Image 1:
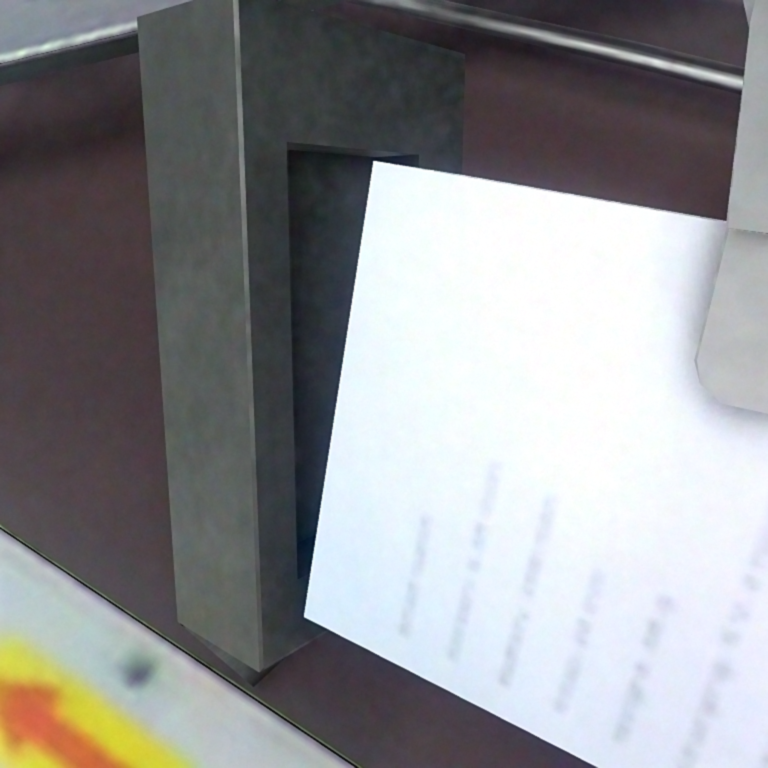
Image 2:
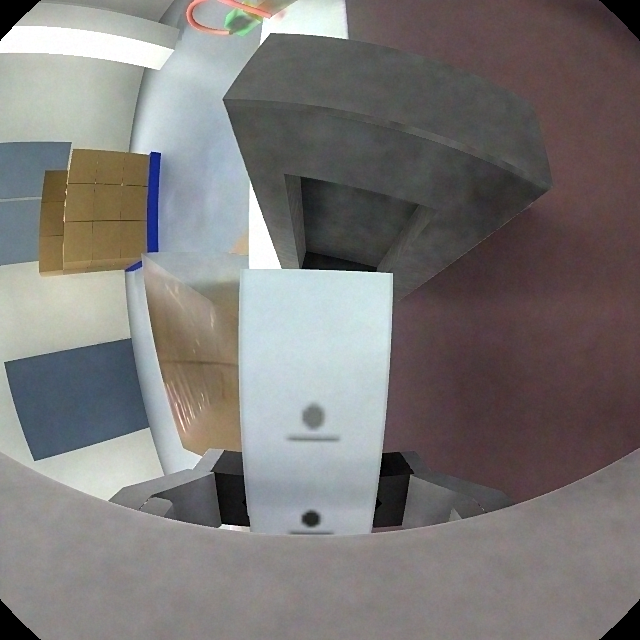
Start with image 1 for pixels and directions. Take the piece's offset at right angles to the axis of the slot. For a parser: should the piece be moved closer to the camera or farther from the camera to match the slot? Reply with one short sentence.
It should be moved farther from the camera.

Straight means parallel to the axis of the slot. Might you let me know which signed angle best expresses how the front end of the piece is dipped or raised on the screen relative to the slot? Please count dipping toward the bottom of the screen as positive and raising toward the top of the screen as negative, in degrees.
-6°

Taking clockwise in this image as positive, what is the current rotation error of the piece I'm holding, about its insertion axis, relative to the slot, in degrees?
+2°

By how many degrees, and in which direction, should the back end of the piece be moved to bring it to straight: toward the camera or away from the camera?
14°, toward the camera

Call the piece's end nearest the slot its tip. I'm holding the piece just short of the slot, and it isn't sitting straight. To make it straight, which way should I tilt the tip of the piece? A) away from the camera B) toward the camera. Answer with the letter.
A

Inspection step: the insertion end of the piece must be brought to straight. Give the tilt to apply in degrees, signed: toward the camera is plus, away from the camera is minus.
-14°

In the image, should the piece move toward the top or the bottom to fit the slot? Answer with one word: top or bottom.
top
